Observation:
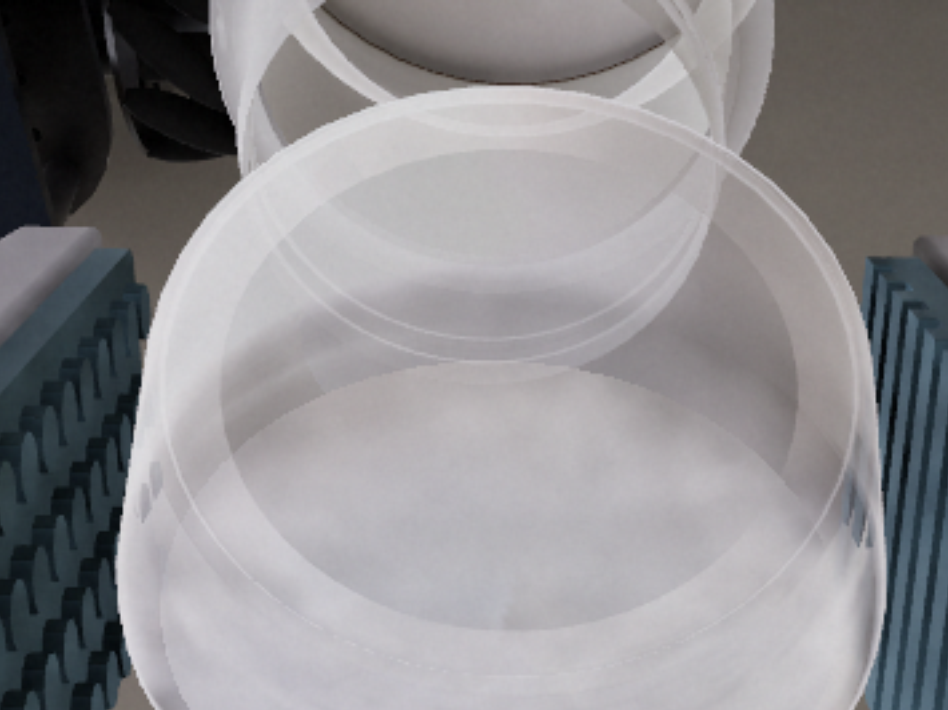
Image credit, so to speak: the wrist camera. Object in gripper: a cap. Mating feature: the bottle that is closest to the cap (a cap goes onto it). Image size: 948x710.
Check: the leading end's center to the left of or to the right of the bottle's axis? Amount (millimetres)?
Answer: 3 mm right
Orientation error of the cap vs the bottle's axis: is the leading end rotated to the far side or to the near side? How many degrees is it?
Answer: 1 deg to the far side
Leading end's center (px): [507, 416]
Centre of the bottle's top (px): [479, 165]
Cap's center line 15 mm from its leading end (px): [500, 581]
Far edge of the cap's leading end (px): [488, 677]
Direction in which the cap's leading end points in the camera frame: [0.04, -0.72, 0.69]
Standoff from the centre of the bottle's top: 27 mm
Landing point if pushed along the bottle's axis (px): [519, 175]
